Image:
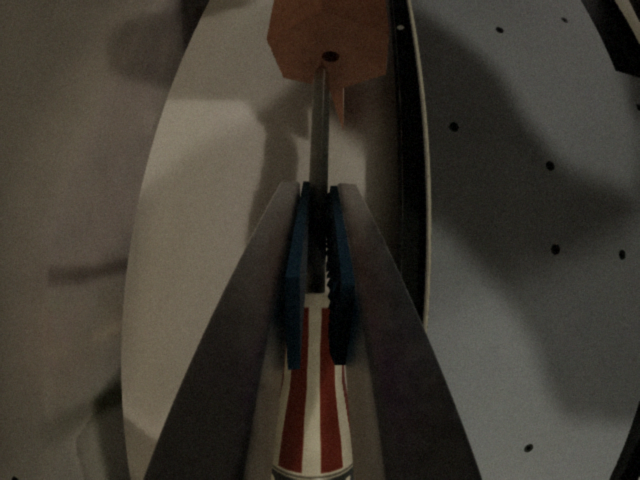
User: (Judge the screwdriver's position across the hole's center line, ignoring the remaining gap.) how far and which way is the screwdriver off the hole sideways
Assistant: 2.8 mm left
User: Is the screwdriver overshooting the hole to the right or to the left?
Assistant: left
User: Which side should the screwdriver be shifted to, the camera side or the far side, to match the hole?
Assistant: The far side, 2.0 mm.
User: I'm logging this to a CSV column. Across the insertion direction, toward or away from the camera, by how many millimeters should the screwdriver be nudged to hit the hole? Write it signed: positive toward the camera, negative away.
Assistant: -2.0
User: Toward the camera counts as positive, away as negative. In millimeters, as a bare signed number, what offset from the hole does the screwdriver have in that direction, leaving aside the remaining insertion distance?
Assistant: 2.0
